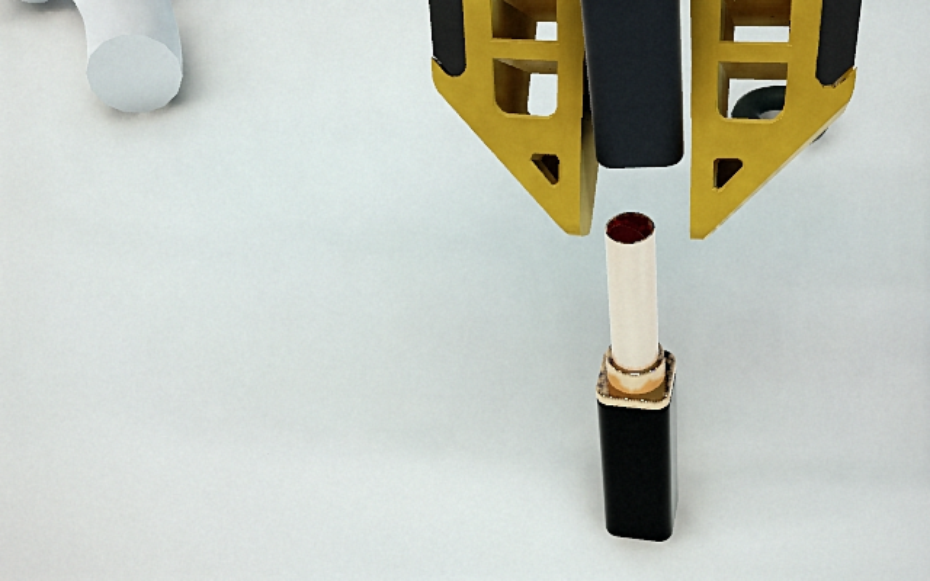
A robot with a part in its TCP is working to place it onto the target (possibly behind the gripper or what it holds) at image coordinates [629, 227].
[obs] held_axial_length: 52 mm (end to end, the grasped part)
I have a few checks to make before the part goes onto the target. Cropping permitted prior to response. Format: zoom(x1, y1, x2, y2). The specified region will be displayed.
zoom(400, 0, 860, 460)
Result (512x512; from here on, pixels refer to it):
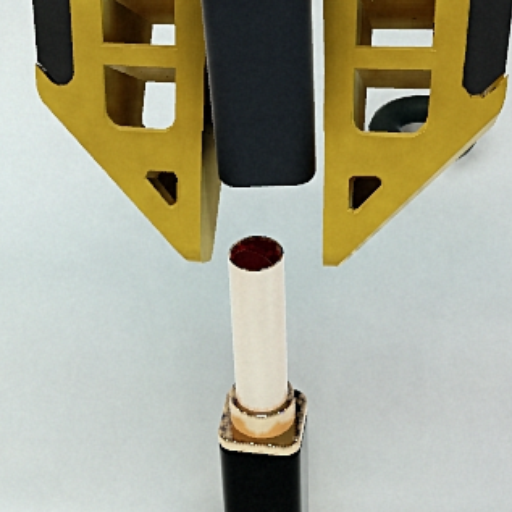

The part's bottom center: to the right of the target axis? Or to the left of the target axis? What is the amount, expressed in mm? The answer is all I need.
right, 2.4 mm

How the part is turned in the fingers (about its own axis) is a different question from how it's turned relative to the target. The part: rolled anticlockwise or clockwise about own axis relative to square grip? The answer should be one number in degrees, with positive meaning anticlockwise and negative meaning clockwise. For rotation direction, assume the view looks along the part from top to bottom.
6

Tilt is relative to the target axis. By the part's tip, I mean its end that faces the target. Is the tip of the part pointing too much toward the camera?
No

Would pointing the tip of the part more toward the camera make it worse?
No
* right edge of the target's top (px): (284, 251)
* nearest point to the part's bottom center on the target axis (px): (250, 138)
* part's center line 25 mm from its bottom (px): (259, 29)
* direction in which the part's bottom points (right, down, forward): [0.14, 0.60, 0.79]
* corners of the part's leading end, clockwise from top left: (219, 117), (315, 113), (316, 184), (217, 188)

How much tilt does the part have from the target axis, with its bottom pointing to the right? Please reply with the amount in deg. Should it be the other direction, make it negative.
1
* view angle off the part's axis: 43°
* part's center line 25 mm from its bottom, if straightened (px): (262, 10)
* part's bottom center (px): (267, 150)

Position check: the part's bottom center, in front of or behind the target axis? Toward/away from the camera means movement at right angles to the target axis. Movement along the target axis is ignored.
in front

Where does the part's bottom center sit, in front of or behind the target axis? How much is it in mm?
in front, 3.3 mm
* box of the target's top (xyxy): [227, 234, 284, 271]
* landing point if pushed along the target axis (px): (271, 265)
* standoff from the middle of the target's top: 23.4 mm
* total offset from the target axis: 4.1 mm
